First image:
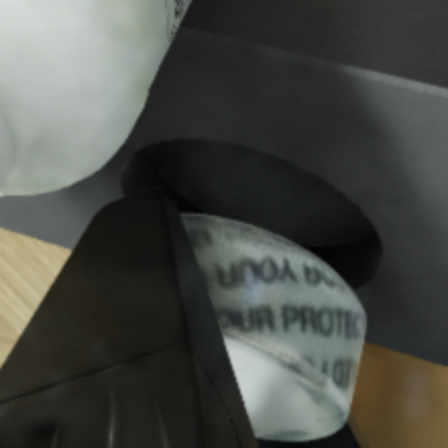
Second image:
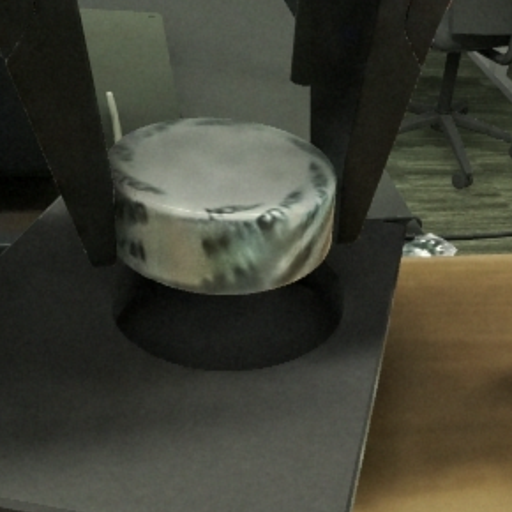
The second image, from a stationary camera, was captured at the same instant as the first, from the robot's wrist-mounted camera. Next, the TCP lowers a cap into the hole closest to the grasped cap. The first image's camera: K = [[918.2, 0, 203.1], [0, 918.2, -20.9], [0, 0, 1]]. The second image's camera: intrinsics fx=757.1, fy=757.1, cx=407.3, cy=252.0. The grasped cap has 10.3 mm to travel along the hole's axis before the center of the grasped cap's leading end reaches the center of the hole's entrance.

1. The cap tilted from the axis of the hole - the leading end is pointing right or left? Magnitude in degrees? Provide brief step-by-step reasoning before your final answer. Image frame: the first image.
Leading end at [237, 277]
10 mm back along its center line: [218, 341]
If it were straight, that would be at [216, 340]
The difference has a component of 2.7 px right
At about 7.08 px/mm, that's 2.7 / 7.08 = 0.4 mm
Its rear end leans asin(0.4 / 10) = 2° that way, so its leading end points left
Final answer: 2° left
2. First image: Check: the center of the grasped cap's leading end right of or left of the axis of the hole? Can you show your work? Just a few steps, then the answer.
Leading end at [237, 277], hole at [247, 223]
Gap along the axis ≈ 10.3 mm
Pushed straight in, it lands at [256, 218]
Its miss has a component of 7.8 px right
Scale that way ≈ 6.38 px/mm
Offset = 7.8 / 6.38 = 1.2 mm
Final answer: right
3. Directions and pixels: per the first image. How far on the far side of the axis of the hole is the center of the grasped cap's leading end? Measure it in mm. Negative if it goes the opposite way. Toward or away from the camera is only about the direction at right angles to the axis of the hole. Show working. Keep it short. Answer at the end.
The first image: leading end at [237, 277], hole at [247, 223]
The second image: leading end at [223, 240], hole at [231, 292]
Let g be the gap along the axis, d the offset away from the first image's camera, and s the offset to the right in the first image
s ≈ 1.2 mm
In the first image it looks 7.9 mm out along the axis: 0.89 g + 0.46 d = 7.9
In the second image it looks -1.8 mm across the axis (right is positive): 0.91 d + 0.42 s = -1.8
Solving: g = 10.2 mm, d = -2.5 mm
Final answer: -2.5
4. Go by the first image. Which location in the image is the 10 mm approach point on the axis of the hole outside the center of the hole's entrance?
[227, 279]
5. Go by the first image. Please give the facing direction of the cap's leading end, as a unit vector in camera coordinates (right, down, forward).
[0.29, -0.70, 0.65]
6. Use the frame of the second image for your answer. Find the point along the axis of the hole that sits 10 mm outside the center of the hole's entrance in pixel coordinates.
[232, 248]
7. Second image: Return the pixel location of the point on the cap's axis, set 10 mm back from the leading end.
[225, 192]
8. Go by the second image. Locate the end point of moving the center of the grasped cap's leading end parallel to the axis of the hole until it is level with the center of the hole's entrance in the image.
[222, 285]
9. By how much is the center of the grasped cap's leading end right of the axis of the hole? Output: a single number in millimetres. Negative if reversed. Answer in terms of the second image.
-1.8
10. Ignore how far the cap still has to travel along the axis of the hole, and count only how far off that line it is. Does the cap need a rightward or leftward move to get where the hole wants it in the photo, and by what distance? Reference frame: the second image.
Rightward, 1.8 mm
